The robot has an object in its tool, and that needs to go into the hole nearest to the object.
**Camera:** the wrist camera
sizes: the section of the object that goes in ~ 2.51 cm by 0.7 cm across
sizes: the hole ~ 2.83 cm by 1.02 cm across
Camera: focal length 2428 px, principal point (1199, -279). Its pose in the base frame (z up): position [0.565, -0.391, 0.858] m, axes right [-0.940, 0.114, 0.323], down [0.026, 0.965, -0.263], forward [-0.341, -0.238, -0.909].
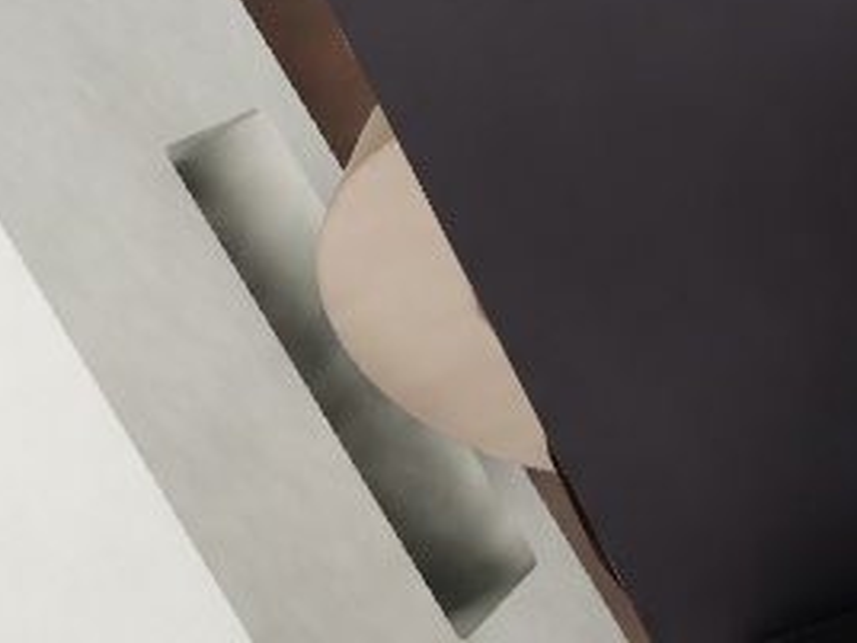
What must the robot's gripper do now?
Tilt the object's back end 7 degrees up in the image and 9 degrees farther from the camera, pivoting on its leading end. Twist it 27 degrees clockwise, as seen from its back end. Shift the object 1.7 mm closer to the camera. Then push it straight in.

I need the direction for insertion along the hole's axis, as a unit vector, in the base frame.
[0.77, 0.38, -0.51]

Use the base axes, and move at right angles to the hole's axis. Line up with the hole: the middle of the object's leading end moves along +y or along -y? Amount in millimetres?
+y, 0.6 mm

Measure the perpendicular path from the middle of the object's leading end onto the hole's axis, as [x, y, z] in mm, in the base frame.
[0.6, 0.6, 1.5]

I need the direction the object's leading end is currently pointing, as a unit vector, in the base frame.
[0.74, 0.22, -0.63]
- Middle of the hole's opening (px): (358, 363)
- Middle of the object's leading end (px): (393, 336)
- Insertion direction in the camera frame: [-0.85, 0.52, 0.11]
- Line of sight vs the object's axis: 52 degrees
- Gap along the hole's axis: 1.4 mm
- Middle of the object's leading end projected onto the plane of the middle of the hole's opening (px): (371, 349)
